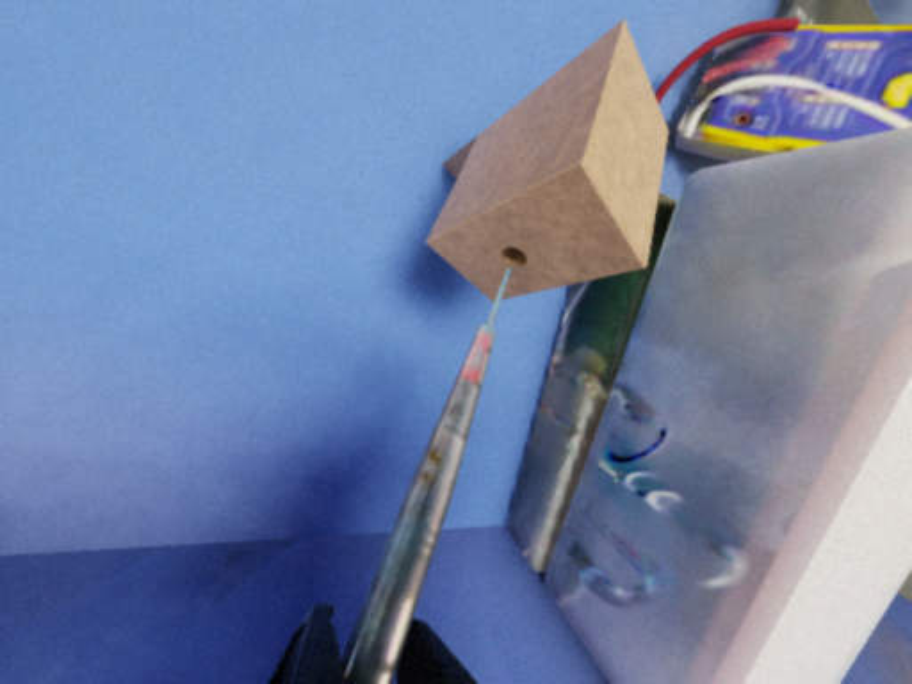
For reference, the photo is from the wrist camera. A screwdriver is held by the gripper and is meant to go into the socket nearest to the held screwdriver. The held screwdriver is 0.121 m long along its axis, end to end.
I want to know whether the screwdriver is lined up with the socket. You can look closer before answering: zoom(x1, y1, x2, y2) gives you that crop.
zoom(400, 200, 580, 380)
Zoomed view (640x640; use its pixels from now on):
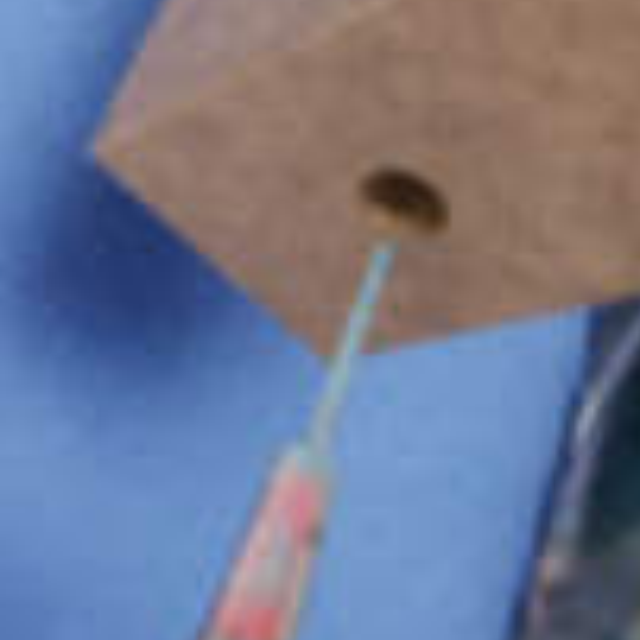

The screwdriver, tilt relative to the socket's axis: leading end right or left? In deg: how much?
0°

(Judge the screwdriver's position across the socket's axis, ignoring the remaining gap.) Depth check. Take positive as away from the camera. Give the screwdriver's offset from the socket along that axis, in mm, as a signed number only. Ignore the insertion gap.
+2.8

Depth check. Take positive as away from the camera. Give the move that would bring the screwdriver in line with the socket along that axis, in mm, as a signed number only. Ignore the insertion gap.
-2.8
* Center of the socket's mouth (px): (404, 203)
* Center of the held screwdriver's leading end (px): (385, 249)
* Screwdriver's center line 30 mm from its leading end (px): (260, 602)
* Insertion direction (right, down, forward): [0.34, -0.87, 0.36]
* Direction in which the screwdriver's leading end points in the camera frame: [0.34, -0.86, 0.37]
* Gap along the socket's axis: 2.3 mm
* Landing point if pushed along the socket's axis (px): (394, 225)
